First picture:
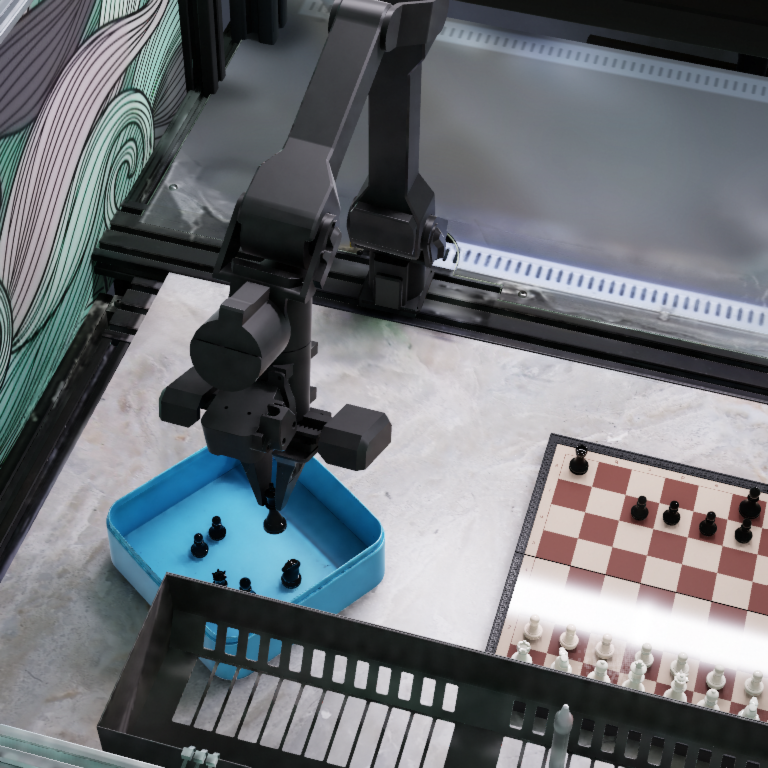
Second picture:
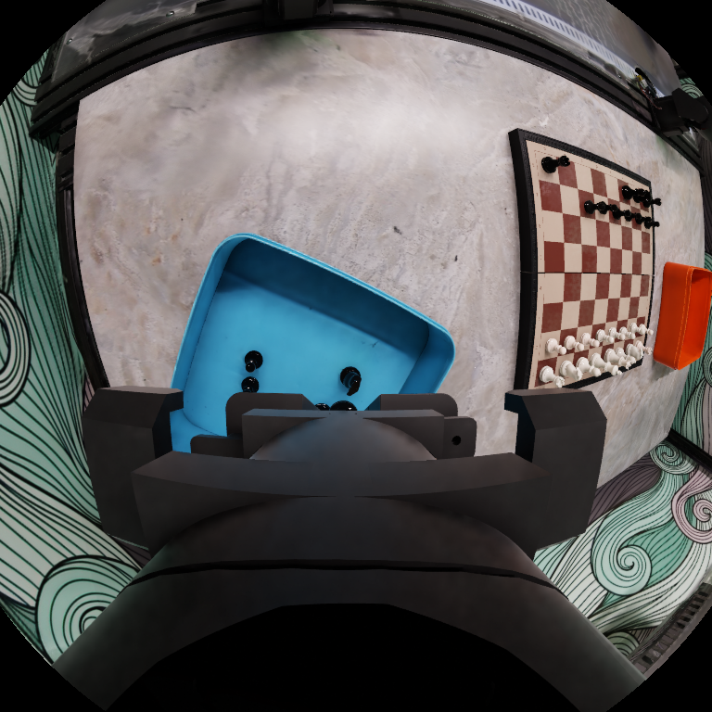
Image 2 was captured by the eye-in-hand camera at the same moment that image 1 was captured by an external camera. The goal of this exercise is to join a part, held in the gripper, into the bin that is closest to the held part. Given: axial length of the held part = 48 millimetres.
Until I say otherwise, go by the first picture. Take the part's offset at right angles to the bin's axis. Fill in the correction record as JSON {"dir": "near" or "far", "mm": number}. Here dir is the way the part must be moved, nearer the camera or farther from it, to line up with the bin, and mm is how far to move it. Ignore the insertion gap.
{"dir": "far", "mm": 16.2}
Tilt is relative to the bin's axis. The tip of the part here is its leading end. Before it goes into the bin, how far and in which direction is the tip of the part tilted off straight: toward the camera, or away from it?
12° toward the camera
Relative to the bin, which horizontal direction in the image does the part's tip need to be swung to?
Left
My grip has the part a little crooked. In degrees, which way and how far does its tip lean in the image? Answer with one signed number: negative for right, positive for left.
-2°
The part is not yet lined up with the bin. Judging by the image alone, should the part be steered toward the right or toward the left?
Toward the left
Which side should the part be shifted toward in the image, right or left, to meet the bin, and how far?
Left, 25.3 mm
